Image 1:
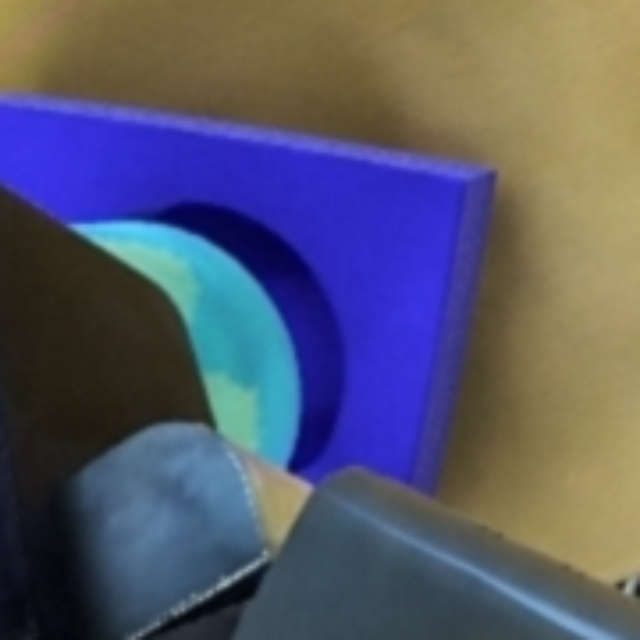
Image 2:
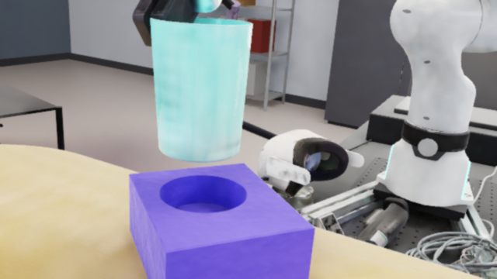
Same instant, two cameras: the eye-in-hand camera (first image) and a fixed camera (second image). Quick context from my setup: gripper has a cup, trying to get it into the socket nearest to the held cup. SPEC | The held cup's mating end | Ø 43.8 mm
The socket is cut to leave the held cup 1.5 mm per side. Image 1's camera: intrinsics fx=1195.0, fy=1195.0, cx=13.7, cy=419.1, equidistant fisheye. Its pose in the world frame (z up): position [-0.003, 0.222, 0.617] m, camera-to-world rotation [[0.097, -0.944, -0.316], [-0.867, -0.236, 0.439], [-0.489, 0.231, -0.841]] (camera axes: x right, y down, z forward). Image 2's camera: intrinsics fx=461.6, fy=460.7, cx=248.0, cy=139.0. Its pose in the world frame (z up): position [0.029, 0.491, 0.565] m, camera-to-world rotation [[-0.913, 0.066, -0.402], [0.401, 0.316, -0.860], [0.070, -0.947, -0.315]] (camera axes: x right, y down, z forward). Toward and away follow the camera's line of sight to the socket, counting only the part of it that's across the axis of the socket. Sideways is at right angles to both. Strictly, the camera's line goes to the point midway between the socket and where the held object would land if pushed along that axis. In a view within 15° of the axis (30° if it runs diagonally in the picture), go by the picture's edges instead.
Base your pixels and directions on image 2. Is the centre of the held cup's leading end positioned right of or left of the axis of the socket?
left
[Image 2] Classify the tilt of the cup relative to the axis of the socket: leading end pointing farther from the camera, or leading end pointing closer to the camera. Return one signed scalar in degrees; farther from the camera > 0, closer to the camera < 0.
0
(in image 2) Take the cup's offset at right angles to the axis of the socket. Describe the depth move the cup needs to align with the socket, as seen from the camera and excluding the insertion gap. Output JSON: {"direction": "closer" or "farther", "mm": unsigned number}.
{"direction": "closer", "mm": 2.1}
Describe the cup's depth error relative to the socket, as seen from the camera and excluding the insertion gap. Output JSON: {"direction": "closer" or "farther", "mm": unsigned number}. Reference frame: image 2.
{"direction": "farther", "mm": 2.1}
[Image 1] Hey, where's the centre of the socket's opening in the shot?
(188, 363)
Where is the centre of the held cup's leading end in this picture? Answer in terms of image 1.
(143, 388)
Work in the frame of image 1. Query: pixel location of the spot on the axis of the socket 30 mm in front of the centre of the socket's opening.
(99, 410)
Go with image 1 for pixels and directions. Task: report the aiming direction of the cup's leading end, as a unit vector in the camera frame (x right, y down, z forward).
[0.49, -0.23, 0.84]
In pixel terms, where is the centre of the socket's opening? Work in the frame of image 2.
(203, 192)
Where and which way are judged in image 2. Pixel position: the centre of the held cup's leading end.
(199, 148)
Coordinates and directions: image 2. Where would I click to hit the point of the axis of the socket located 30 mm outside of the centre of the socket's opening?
(205, 139)
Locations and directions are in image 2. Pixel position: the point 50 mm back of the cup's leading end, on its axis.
(203, 52)
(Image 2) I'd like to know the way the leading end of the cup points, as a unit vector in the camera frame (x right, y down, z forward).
[-0.07, 0.95, 0.32]
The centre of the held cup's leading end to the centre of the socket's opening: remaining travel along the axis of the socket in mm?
24.1 mm
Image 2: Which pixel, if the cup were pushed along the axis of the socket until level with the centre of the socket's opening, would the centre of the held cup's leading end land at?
(197, 190)
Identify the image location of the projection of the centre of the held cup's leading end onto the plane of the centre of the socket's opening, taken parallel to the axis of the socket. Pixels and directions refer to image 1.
(209, 353)
